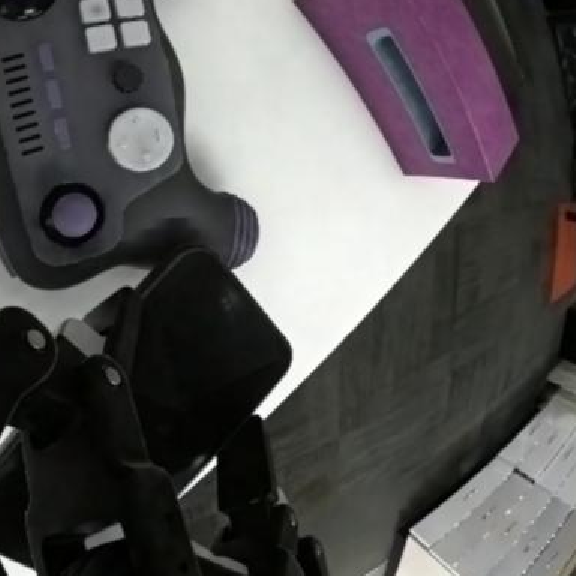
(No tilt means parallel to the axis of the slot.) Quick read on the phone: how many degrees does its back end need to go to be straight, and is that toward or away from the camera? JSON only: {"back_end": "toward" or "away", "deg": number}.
{"back_end": "away", "deg": 6.1}
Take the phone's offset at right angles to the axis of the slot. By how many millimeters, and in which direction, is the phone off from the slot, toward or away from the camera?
7.4 mm toward the camera
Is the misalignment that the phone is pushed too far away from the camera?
No
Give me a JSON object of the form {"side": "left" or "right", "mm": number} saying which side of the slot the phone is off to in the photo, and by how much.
{"side": "right", "mm": 5.6}
